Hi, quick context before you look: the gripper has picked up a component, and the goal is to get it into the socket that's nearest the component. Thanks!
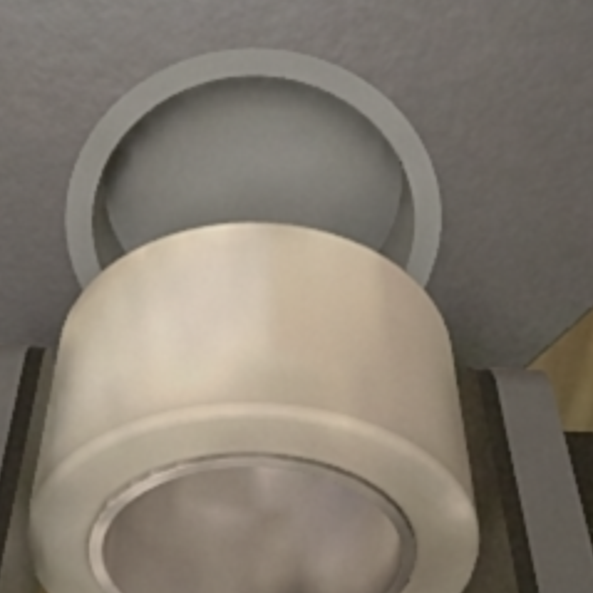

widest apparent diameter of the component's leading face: 391 px
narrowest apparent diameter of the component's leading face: 268 px
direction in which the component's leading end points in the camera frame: [0.01, -0.67, 0.74]
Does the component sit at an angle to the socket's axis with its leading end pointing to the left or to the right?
right
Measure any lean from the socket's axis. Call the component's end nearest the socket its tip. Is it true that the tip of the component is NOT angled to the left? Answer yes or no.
yes
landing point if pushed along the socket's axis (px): [251, 226]
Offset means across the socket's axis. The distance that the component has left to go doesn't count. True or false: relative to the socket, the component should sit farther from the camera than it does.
True
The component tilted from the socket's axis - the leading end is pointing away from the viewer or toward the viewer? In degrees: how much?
15° toward
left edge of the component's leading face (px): [61, 368]
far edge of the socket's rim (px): [256, 367]
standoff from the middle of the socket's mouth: 33.4 mm
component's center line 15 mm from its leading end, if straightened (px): [257, 456]
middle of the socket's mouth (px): [253, 230]
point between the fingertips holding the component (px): [253, 461]
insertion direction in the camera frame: [-0.01, -0.46, 0.89]
